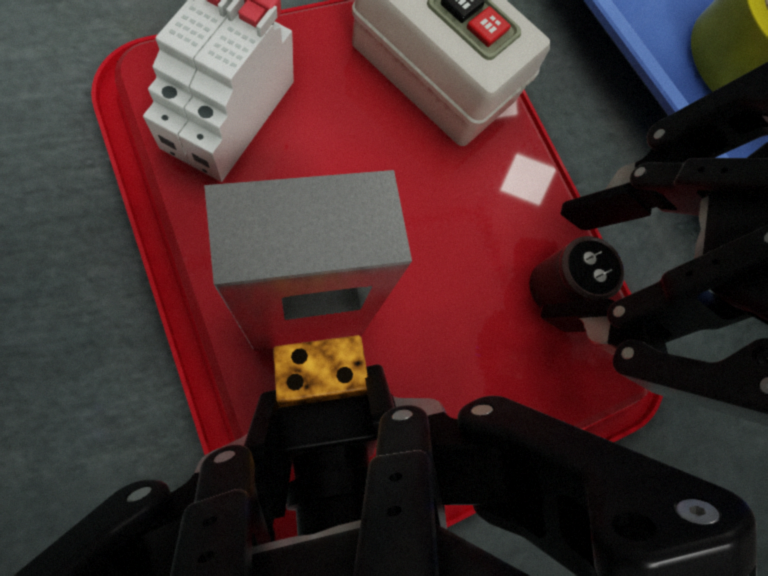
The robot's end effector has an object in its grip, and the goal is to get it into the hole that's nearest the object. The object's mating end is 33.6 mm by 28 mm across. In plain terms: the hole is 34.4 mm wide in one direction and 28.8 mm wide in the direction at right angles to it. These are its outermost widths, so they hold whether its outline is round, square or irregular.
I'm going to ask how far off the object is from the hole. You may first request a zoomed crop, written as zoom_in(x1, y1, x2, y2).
zoom_in(160, 246, 490, 576)
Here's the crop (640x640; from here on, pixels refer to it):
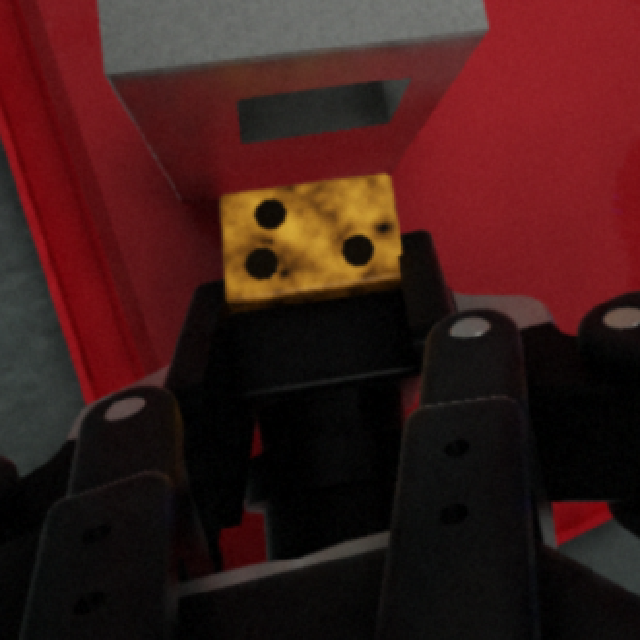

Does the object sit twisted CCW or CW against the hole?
It sits twisted 3° CCW.

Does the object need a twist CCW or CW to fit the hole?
It needs a 3° twist CW.

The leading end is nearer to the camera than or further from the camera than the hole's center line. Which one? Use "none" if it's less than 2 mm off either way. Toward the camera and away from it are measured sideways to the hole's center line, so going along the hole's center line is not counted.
Further

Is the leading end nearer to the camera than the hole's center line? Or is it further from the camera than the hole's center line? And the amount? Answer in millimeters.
5.0 mm further

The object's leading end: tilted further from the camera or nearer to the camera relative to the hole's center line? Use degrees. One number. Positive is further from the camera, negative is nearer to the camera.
14

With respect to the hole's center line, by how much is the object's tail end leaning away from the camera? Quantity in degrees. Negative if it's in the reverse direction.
-14
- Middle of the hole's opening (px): [320, 112]
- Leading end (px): [310, 217]
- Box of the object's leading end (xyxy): [217, 170, 390, 258]
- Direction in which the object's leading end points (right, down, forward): [-0.17, -0.87, 0.47]
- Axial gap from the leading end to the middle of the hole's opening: 17.5 mm
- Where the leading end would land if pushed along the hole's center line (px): [296, 122]
